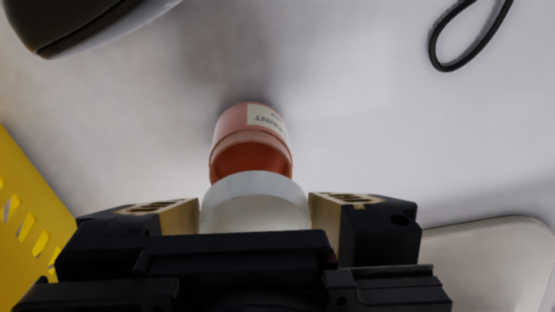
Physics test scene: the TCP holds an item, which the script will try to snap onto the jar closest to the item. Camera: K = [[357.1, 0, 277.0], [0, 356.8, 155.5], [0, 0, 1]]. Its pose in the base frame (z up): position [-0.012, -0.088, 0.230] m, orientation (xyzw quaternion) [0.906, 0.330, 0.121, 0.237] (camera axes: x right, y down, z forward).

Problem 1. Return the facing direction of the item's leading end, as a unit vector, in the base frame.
[-0.10, 0.11, -0.99]
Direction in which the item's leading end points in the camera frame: [-0.07, -0.63, 0.77]
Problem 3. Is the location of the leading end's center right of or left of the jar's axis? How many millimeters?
2 mm right
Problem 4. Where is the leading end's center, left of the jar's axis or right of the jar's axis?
Right
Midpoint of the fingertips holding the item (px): (255, 208)
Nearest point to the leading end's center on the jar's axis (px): (251, 208)
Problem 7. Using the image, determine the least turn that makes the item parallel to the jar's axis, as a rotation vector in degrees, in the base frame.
[-6, -6, 0]
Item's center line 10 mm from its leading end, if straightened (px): (255, 222)
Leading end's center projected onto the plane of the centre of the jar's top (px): (254, 176)
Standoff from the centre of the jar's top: 30 mm
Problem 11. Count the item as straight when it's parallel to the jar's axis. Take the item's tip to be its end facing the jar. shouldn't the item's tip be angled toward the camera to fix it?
no
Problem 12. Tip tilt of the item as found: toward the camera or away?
As found, the tip is tilted 9° toward the camera.
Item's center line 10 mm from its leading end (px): (255, 224)
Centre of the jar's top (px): (251, 176)
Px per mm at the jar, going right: 1.7
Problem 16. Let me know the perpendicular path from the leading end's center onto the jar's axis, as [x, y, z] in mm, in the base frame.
[-1.9, -1.0, 0.0]
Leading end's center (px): (255, 209)
